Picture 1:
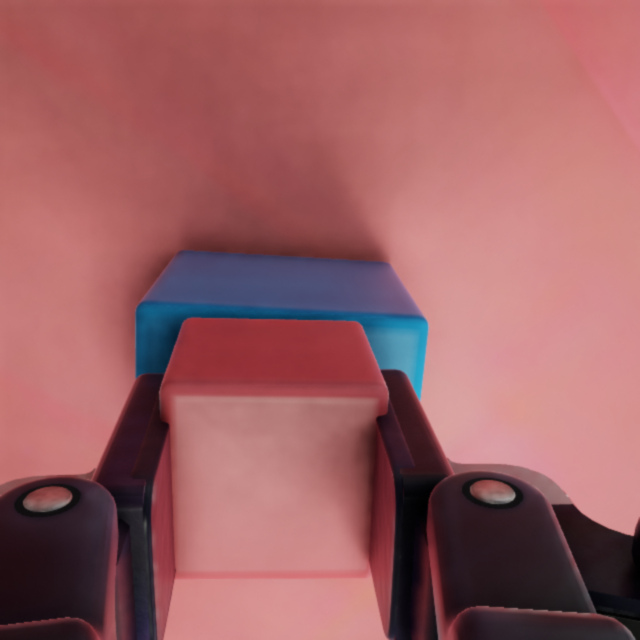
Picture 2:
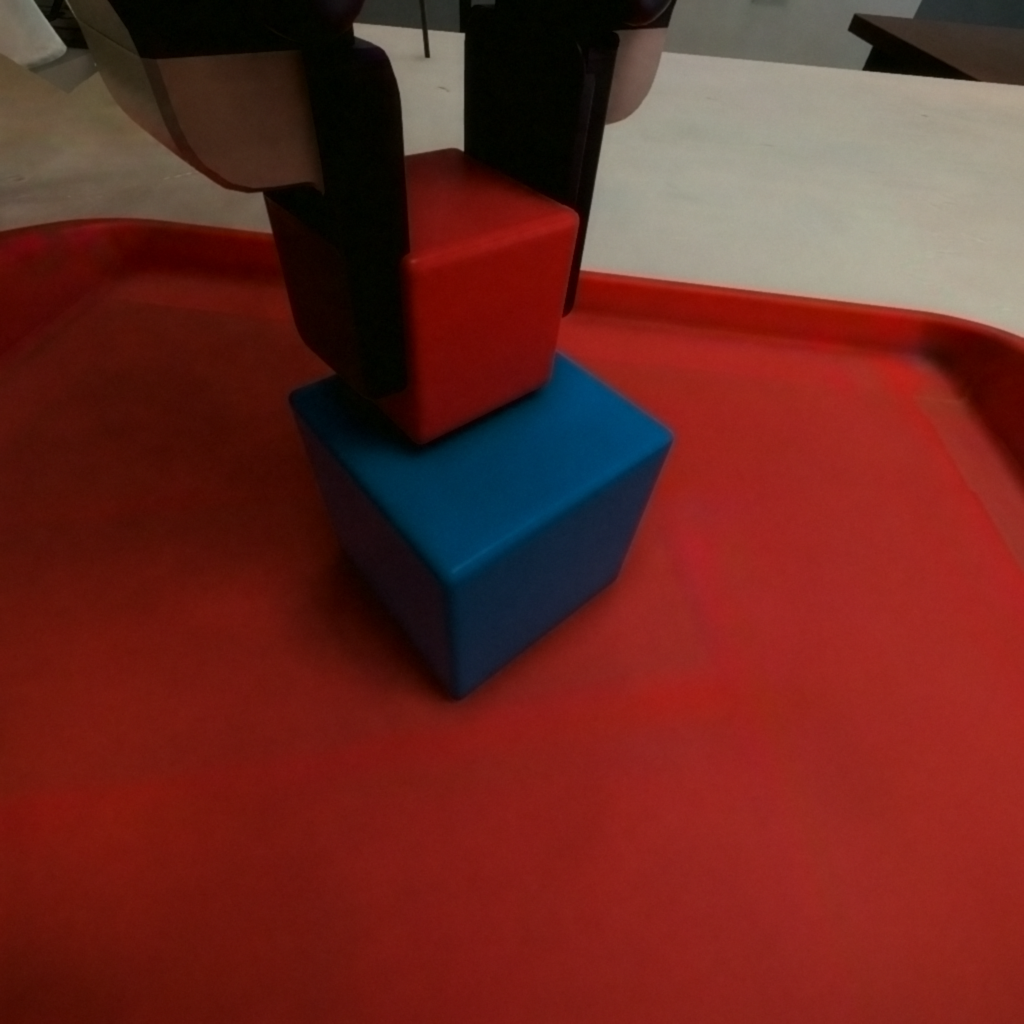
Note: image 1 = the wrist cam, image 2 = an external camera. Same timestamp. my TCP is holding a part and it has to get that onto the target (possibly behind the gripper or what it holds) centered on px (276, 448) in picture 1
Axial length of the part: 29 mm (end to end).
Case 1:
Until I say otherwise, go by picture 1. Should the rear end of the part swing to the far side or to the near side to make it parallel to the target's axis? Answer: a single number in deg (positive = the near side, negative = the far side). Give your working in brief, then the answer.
Leading end at (271, 399)
20 mm back along its center line: (272, 456)
If it were straight, that would be at (268, 453)
The difference has a component of 2.6 px to the far side
At about 6.38 px/mm, that's 2.6 / 6.38 = 0.4 mm
Its rear end leans asin(0.4 / 20) = 1° that way, so its leading end points to the near side
Final answer: 1

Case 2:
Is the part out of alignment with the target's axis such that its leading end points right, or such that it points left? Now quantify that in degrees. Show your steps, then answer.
Leading end at (271, 399)
20 mm back along its center line: (272, 456)
If it were straight, that would be at (268, 453)
The difference has a component of 4.2 px right
At about 7.03 px/mm, that's 4.2 / 7.03 = 0.6 mm
Its rear end leans asin(0.6 / 20) = 2° that way, so its leading end points left
Final answer: left, 2°

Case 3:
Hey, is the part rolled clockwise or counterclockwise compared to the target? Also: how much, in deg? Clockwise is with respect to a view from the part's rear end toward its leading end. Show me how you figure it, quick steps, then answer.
Across its leading end, its midline runs from (183, 398) to (357, 400)
Matched to the target, that would run from (183, 396) to (356, 402)
So it's rolled about 1° counterclockwise
Final answer: counterclockwise, 1°

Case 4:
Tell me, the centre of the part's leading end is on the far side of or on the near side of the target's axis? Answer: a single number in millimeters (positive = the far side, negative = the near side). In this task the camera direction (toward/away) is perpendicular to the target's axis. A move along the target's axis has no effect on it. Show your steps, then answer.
Picture 1: leading end at (271, 399), target at (276, 448)
Picture 2: leading end at (439, 371), target at (480, 410)
Let g be the gap along the axis, d the offset away from picture 1's camera, and s the offset to the right in picture 1
s ≈ -1.3 mm
In picture 1 it looks -8.1 mm out along the axis: 0.44 g + 0.9 d + 0.01 s = -8.1
In picture 2 it looks 6.7 mm out along the axis: 0.76 g - 0.5 d + 0.41 s = 6.7
Solving: g = 2.7 mm, d = -10.3 mm
Final answer: -10.3

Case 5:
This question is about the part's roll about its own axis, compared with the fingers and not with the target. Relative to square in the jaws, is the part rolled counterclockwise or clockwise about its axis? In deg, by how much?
clockwise, 1°
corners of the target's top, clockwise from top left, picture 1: (133, 304), (431, 320), (402, 575), (134, 566)
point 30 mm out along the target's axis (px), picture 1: (273, 546)
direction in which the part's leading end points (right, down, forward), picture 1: [-0.07, -0.30, 0.95]
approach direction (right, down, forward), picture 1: [-0.04, -0.28, 0.96]
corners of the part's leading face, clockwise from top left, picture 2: (323, 357), (454, 311), (552, 384), (418, 451)
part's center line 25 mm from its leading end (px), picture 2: (436, 224)
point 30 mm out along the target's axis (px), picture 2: (482, 232)
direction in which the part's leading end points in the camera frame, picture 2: [-0.09, 0.63, 0.77]
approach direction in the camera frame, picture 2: [-0.06, 0.63, 0.78]
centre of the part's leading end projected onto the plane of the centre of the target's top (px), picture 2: (439, 383)
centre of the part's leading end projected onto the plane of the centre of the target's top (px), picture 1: (271, 393)
